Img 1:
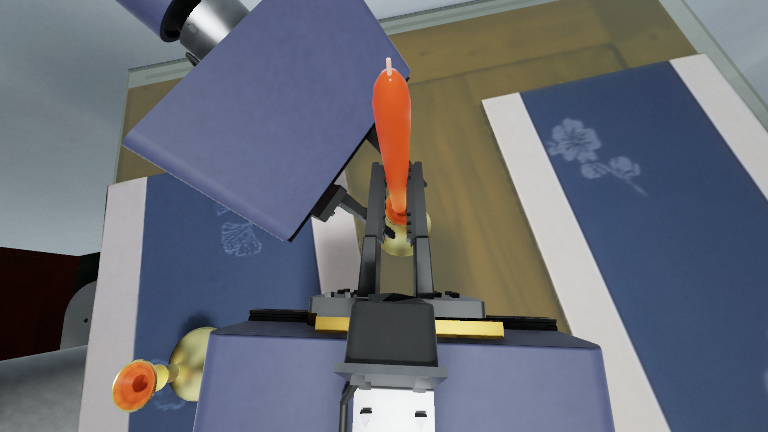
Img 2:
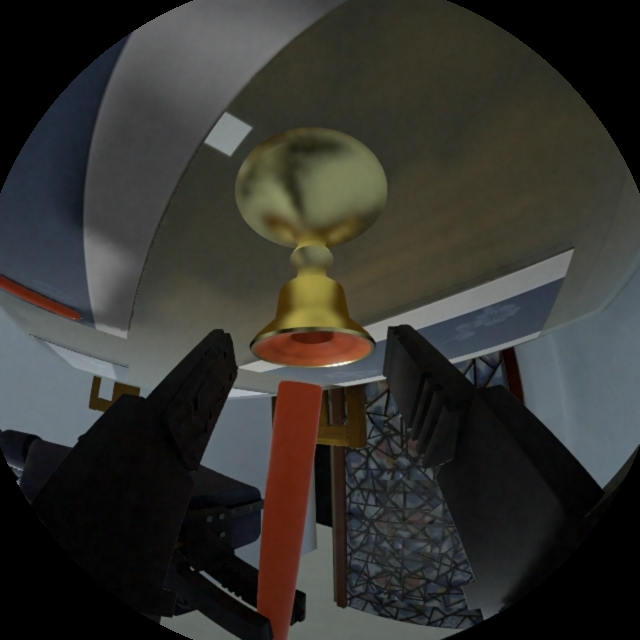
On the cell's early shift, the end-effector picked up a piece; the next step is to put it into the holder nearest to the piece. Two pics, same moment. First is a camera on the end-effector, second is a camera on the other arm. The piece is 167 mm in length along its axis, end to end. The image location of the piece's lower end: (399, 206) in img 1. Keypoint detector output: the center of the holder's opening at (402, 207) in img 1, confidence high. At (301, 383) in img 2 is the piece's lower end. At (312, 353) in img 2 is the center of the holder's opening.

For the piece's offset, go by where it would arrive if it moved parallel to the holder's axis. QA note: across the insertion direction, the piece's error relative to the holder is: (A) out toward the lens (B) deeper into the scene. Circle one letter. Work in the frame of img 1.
A
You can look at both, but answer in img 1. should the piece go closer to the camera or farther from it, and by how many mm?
farther from the camera, 2.0 mm
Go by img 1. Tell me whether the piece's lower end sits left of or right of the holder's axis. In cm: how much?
left, 0.31 cm
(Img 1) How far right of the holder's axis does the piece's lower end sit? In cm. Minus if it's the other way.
-0.31
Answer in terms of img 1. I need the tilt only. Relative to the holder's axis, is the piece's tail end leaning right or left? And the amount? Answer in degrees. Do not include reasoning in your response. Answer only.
left, 1°
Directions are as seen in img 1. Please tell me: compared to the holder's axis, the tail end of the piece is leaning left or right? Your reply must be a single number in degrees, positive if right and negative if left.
-1
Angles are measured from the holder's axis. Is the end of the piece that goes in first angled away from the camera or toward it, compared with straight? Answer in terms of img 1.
away
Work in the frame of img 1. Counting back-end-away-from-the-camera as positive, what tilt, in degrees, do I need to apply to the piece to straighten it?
9 degrees
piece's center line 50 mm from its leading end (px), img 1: (398, 193)
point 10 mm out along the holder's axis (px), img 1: (402, 203)
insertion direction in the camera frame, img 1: [0.06, 0.29, 0.95]
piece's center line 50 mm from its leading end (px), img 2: (280, 549)
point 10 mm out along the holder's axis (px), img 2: (313, 389)
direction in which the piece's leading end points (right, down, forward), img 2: [0.12, -0.93, 0.35]
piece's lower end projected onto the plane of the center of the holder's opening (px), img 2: (300, 352)
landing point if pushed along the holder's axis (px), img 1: (399, 209)
